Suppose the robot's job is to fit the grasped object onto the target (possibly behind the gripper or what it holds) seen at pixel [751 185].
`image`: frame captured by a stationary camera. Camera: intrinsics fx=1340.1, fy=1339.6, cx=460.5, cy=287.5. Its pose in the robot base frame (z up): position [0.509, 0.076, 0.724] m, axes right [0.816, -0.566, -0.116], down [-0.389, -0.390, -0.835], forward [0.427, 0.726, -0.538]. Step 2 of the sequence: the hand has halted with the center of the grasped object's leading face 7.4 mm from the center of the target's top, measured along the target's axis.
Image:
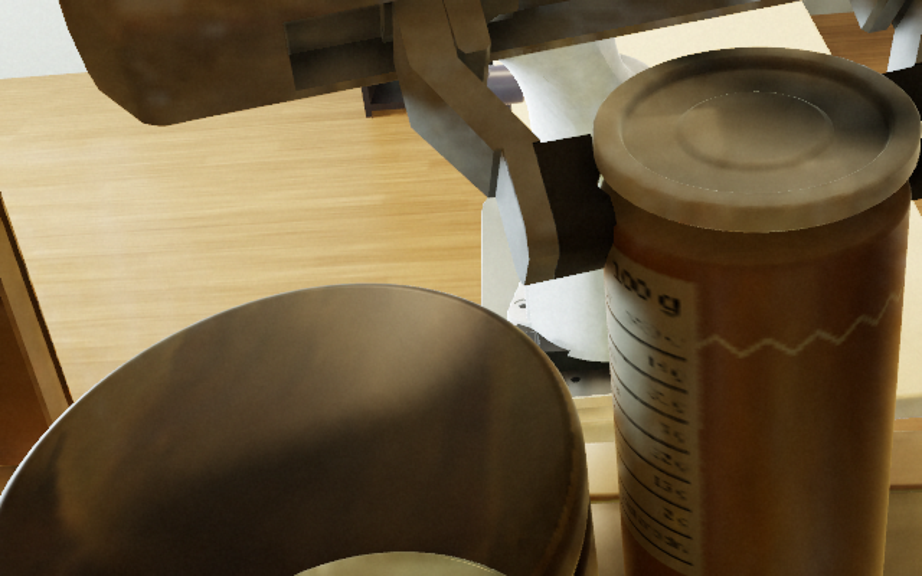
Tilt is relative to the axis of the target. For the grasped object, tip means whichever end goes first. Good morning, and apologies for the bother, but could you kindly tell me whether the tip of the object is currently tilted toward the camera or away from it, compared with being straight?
Away

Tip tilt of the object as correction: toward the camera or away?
As correction, the tip should be tilted 3° toward the camera.

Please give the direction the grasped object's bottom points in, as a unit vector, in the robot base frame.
[0.03, 0.06, -1.00]

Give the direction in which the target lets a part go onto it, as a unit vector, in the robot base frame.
[0.00, 0.00, -1.00]

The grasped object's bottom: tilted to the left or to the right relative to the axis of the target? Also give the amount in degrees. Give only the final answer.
1° left

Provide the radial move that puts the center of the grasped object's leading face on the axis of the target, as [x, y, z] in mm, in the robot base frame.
[-0.1, 0.2, 0.0]
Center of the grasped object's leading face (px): x=752, y=144
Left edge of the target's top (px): x=597, y=187
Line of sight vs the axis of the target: 61°
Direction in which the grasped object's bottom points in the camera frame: [0.11, 0.80, 0.59]
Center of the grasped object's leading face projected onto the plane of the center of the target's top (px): x=752, y=185
